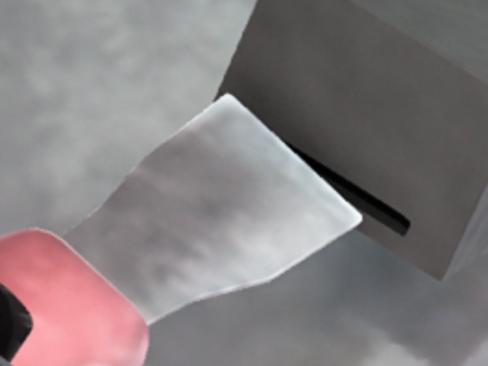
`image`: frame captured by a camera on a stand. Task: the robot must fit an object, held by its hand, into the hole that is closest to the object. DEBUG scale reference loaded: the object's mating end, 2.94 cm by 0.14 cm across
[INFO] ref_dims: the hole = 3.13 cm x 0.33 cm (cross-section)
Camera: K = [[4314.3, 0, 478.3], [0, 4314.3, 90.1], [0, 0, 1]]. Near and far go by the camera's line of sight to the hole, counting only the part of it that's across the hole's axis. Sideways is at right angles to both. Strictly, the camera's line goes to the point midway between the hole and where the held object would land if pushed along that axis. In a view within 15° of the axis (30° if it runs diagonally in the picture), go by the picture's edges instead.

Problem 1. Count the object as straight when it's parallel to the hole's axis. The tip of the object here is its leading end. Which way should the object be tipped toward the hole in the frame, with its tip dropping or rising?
dropping

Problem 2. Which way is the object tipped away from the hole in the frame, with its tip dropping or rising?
rising

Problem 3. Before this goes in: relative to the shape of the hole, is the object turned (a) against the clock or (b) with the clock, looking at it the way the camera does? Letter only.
b

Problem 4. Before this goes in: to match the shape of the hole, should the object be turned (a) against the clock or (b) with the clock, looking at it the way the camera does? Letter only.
a

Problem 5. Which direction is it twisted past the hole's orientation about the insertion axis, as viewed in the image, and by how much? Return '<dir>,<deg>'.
clockwise,11

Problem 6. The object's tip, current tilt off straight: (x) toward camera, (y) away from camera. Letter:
x

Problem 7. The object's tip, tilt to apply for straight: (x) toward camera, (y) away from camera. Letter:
y

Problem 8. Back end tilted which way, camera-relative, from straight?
Away from the camera.

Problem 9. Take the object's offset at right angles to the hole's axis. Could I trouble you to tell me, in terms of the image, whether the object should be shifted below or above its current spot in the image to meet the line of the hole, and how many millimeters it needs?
Below, 5.4 mm

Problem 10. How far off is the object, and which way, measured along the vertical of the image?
5.4 mm toward the top

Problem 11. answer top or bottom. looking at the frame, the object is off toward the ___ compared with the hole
top

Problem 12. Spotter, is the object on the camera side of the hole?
Yes

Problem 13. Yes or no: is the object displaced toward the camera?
Yes

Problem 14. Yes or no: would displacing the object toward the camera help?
No
